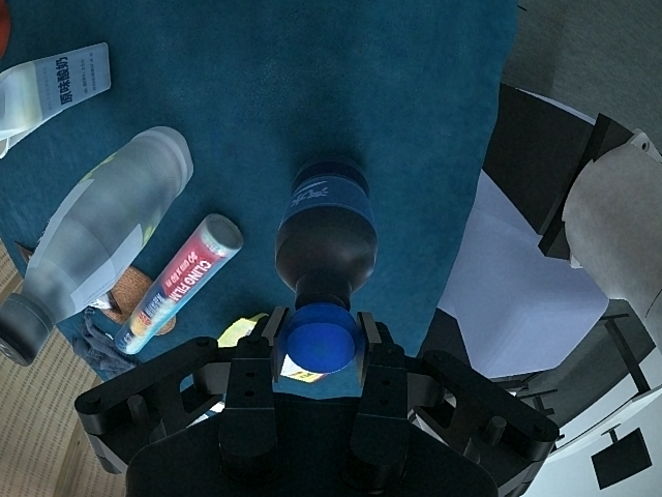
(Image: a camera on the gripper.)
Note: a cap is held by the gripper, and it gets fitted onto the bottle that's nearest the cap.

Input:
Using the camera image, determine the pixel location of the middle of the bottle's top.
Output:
(322, 310)

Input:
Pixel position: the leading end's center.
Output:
(322, 331)

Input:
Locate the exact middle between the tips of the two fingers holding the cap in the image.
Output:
(322, 332)

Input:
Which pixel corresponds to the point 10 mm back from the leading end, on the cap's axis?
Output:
(321, 342)

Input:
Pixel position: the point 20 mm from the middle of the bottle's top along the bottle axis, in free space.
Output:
(321, 343)

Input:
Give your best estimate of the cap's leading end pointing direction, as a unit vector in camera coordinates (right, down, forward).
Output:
[0.00, -0.29, 0.96]

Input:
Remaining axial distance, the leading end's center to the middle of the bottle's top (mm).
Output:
8 mm

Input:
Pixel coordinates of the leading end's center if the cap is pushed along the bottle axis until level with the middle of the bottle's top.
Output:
(322, 319)

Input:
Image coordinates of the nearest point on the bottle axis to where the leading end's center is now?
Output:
(322, 322)

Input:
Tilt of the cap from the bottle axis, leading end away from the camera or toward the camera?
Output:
Away

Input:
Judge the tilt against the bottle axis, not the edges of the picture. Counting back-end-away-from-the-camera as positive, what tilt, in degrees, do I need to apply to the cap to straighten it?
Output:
22 degrees

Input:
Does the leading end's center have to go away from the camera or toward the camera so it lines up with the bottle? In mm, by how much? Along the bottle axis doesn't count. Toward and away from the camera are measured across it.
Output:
Toward, 7 mm

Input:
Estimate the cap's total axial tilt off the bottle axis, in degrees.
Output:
22°
